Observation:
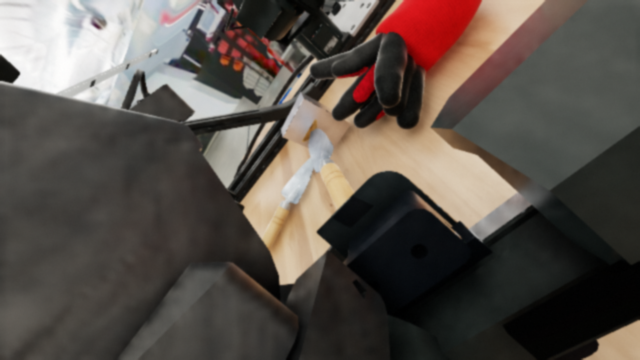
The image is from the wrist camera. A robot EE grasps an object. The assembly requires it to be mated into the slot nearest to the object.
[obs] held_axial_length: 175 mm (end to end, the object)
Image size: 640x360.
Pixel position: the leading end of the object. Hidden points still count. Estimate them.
[311, 131]
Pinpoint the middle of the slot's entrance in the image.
[311, 132]
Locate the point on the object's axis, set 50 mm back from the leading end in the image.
[322, 152]
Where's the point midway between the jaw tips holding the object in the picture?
[361, 227]
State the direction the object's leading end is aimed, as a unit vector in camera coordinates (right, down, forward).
[-0.25, -0.58, 0.78]
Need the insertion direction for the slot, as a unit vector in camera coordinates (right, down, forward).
[-0.22, -0.62, 0.76]
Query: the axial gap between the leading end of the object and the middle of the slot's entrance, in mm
2.0 mm
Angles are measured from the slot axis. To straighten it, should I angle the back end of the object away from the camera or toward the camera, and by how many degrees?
Away from the camera, 2 degrees
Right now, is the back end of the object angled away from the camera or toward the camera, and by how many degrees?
Toward the camera, 2 degrees
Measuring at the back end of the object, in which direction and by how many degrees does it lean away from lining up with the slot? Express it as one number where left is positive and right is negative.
-3°
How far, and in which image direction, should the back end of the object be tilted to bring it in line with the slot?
3° to the left
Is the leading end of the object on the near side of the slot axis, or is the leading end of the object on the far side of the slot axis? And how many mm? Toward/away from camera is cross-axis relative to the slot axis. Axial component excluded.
near side, 1.7 mm
